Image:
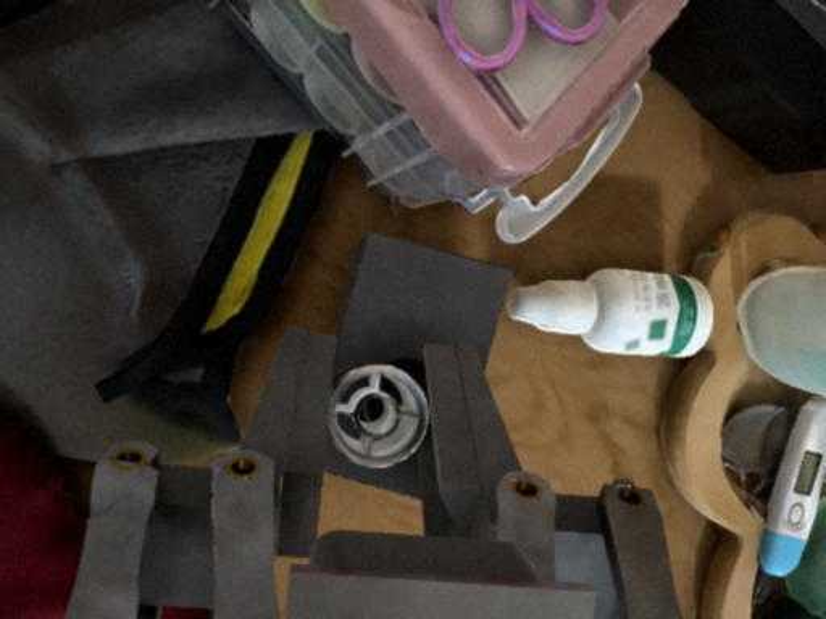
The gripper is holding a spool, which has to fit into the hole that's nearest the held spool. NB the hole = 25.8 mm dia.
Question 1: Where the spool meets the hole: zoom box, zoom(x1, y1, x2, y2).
zoom(220, 300, 480, 560)
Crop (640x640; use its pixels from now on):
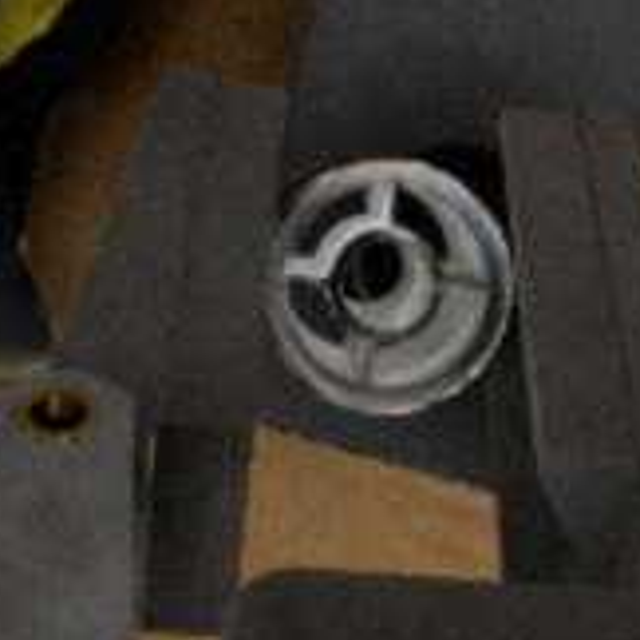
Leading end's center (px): x=364, y=264
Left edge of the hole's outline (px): x=348, y=253
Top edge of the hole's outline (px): x=457, y=143
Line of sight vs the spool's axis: 5°
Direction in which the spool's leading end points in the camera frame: [-0.12, 0.06, 0.99]
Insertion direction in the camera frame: [0.06, 0.02, 1.00]
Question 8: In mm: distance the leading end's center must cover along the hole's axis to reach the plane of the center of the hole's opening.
Unclear from nearly end-on: about 0 to 14 mm. A look from the side would help.
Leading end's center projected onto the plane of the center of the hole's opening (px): x=374, y=255
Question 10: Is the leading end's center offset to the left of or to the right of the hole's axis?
Left
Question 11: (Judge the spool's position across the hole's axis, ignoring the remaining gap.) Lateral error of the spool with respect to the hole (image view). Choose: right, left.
Left
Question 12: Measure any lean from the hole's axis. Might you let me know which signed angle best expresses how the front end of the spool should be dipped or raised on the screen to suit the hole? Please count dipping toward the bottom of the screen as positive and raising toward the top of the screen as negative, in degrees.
-2°
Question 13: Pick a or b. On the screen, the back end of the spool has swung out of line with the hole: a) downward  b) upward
b
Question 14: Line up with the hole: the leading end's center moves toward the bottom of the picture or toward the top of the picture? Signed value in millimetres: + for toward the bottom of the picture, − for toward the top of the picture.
-0.3
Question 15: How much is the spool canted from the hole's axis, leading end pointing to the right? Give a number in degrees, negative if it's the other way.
-10
